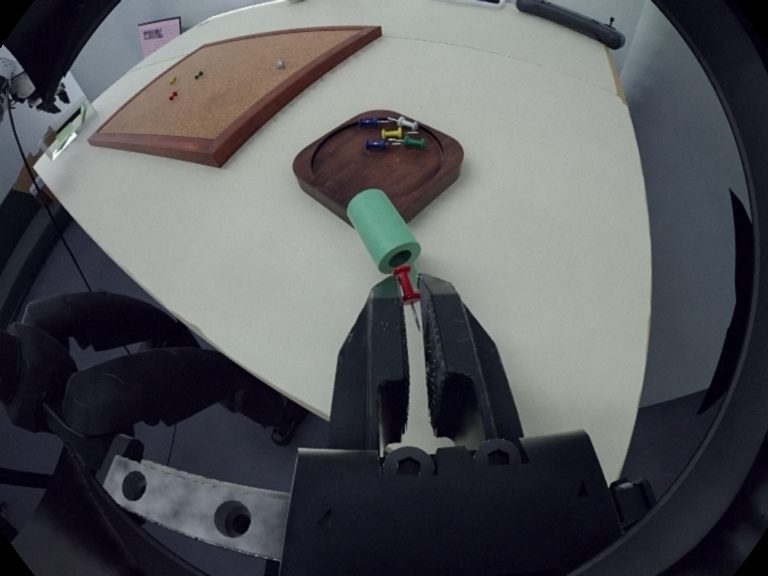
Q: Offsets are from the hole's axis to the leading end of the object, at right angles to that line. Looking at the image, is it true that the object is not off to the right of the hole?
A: Yes
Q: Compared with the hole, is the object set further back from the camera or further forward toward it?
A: Further forward
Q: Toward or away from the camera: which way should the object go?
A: Away from the camera
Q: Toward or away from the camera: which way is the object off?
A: Toward the camera
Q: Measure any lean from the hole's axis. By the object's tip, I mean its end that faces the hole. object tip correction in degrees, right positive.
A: -13
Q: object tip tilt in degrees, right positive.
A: 13
